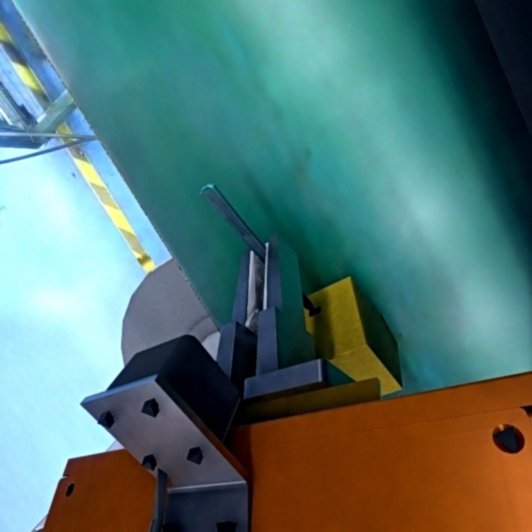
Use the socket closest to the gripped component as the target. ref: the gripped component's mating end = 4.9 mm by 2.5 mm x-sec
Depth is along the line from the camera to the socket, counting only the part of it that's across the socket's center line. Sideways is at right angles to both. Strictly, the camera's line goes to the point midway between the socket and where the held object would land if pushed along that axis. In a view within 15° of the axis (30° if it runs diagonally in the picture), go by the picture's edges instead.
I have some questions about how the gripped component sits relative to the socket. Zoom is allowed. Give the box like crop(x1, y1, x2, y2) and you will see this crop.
crop(260, 260, 360, 360)
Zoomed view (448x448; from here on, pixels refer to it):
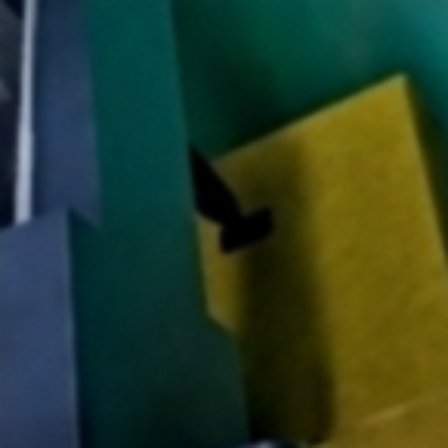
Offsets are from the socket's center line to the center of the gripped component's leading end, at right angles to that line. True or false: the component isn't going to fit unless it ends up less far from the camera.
True
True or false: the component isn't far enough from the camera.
False
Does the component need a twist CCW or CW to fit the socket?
It needs a 14° twist CCW.
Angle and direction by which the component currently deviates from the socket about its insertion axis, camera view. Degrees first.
14° clockwise
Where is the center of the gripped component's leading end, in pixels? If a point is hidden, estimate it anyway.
x=236, y=226
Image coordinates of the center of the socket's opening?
x=245, y=231
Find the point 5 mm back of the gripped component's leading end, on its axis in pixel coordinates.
x=213, y=200
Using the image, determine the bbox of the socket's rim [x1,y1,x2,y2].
[218, 205, 274, 257]
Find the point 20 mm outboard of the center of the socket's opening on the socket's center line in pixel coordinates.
x=150, y=121
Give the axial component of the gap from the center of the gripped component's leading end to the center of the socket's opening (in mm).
0 mm
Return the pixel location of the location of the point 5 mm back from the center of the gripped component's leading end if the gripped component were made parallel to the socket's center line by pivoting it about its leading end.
x=214, y=200
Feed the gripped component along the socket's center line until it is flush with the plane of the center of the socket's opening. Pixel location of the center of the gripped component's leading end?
x=237, y=226
